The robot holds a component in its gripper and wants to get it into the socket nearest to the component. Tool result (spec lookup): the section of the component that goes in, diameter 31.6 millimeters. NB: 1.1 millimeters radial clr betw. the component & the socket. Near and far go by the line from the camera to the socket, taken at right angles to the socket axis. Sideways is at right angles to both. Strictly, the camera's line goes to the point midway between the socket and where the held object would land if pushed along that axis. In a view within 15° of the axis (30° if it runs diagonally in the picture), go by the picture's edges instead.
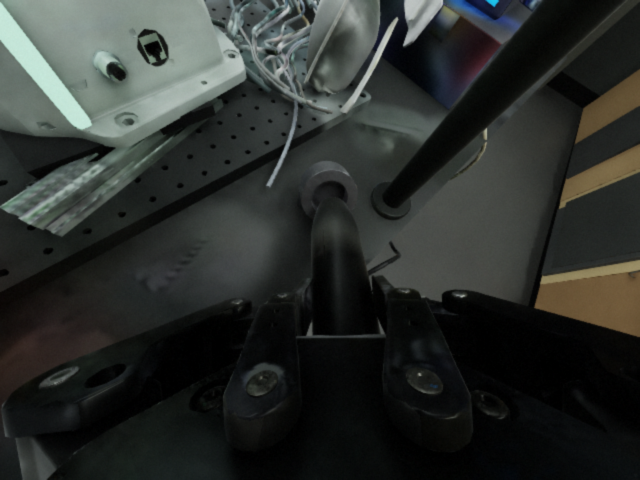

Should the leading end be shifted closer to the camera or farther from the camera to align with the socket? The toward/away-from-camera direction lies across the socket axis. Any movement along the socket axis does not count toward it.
closer
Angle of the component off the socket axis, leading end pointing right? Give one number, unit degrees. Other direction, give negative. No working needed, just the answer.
10.3
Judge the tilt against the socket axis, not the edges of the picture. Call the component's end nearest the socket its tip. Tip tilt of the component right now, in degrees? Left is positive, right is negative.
-10.3°
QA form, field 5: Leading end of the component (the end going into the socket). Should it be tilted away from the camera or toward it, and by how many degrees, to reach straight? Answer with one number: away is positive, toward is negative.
13.1°
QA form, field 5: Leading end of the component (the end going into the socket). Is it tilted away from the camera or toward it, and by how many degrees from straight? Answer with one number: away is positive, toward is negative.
-13.1°
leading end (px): (331, 206)
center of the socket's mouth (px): (329, 198)
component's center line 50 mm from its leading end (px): (336, 252)
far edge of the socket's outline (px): (335, 213)
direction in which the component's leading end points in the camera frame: [-0.04, -0.79, 0.61]
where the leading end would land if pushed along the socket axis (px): (330, 204)
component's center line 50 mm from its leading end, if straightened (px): (344, 238)
